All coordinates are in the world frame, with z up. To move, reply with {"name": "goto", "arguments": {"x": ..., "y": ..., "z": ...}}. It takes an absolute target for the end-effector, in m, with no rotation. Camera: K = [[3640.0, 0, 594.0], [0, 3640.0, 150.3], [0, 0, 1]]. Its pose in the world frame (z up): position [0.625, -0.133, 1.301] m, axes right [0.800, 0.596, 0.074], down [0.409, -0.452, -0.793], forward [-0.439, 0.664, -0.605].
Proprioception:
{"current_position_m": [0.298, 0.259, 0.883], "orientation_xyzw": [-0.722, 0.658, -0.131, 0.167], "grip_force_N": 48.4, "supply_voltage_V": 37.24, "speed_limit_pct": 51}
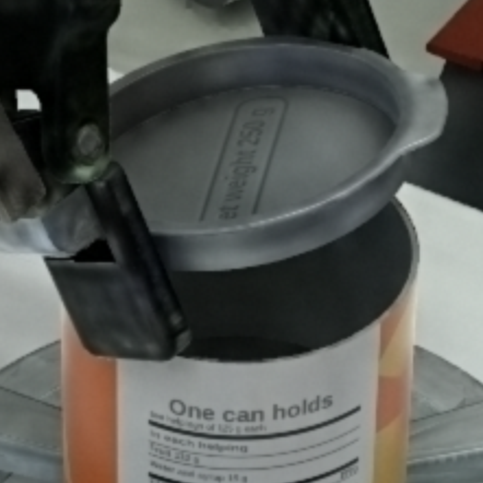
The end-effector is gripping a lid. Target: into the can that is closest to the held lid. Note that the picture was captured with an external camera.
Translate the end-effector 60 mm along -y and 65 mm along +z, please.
{"name": "goto", "arguments": {"x": 0.298, "y": 0.199, "z": 0.948}}
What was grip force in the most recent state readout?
48.4 N
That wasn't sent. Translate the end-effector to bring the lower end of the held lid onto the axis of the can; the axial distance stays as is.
{"name": "goto", "arguments": {"x": 0.298, "y": 0.258, "z": 0.883}}
